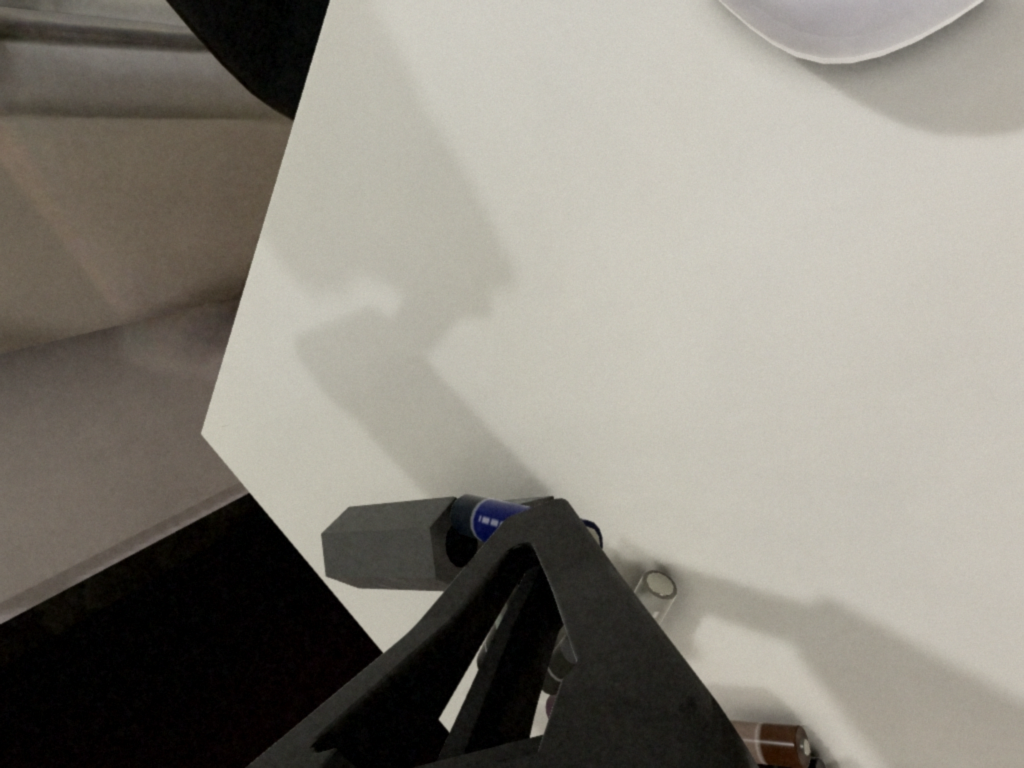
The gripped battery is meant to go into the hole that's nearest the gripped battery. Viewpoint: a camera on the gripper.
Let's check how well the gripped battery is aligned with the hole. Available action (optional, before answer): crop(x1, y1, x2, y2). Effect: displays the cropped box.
crop(360, 420, 530, 590)
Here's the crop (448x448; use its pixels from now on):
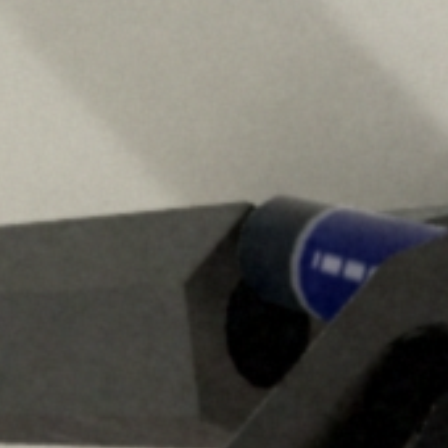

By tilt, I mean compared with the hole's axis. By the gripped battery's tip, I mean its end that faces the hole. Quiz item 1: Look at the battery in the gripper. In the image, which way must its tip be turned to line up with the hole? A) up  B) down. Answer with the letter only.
B

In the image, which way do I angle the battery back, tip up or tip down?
Tip down

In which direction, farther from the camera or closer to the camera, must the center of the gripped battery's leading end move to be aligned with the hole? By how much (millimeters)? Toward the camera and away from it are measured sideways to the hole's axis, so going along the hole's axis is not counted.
2 mm farther

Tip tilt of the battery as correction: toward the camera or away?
As correction, the tip should be tilted 14° toward the camera.

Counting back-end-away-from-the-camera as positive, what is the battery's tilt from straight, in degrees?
-14 degrees

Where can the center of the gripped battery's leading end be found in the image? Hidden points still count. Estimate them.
[277, 245]

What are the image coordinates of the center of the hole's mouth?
[268, 326]

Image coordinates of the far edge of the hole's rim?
[310, 323]

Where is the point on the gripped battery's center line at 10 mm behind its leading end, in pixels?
[335, 262]

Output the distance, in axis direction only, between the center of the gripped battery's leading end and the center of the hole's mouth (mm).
3

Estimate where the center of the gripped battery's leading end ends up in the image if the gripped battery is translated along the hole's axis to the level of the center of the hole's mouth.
[253, 247]

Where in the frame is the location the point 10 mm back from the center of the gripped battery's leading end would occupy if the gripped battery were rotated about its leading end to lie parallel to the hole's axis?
[355, 240]
